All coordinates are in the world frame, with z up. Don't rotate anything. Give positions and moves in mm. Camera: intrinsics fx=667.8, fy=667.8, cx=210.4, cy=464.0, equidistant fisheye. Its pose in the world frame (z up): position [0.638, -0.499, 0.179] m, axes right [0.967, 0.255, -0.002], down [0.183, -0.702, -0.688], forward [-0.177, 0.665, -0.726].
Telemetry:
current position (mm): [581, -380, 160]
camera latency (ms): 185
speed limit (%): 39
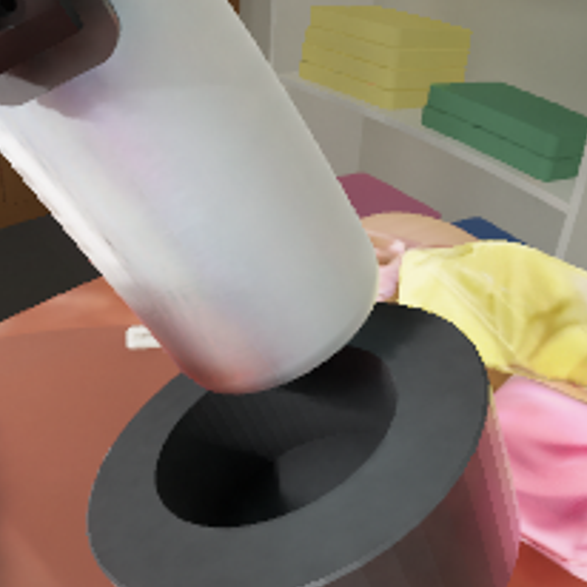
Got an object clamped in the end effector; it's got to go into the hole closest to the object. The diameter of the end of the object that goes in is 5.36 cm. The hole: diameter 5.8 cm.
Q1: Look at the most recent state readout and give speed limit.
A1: 39%
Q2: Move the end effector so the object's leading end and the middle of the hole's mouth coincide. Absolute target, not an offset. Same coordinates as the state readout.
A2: [584, -405, 148]
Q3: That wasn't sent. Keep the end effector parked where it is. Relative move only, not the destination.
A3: [0, 0, 0]
